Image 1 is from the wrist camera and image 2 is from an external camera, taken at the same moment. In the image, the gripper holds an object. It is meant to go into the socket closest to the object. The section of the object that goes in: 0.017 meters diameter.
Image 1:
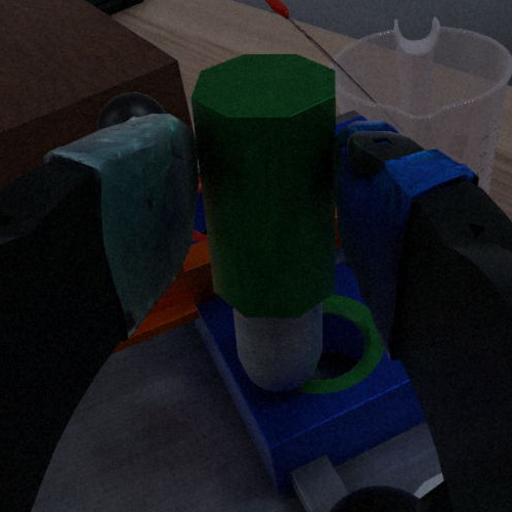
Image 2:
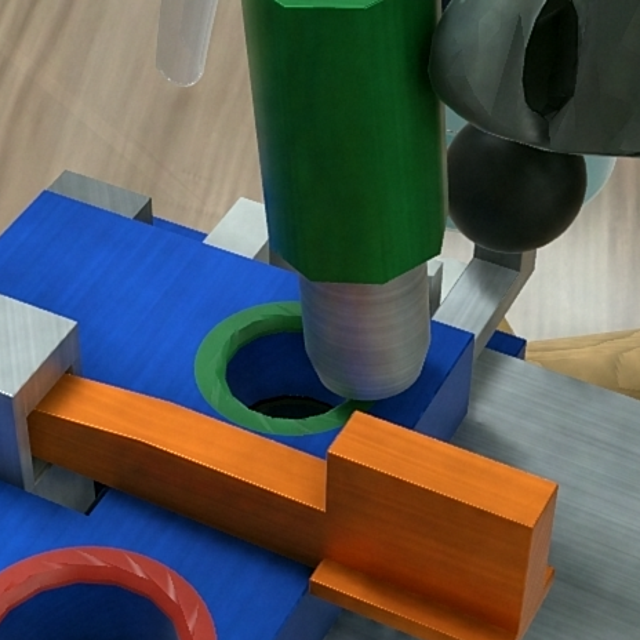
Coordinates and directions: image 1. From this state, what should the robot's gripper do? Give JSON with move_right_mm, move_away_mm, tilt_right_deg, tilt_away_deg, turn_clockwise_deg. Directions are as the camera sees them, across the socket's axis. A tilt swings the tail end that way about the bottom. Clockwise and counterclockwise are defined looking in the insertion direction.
{"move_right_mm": 9.0, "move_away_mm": 6.2, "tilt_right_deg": -5, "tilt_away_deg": -2, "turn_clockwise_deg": 0}
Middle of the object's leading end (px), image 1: [281, 364]
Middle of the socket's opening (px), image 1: [321, 340]
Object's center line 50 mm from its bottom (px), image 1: [269, 155]
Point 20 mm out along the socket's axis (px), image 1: [312, 271]
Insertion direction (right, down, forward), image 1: [0.11, 0.81, 0.57]
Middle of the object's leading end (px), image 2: [369, 366]
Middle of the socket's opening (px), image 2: [291, 366]
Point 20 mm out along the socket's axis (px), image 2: [291, 256]
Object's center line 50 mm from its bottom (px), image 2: [346, 55]
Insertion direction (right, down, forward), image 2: [0.03, 0.71, 0.70]
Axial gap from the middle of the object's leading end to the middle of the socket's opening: 2.0 mm
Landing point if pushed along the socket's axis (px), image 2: [369, 377]
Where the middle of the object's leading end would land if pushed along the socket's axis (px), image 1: [282, 370]
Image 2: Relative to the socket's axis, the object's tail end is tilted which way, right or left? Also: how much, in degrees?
Left, 5 degrees
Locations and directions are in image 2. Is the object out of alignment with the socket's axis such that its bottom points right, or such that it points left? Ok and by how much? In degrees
Right, 5 degrees
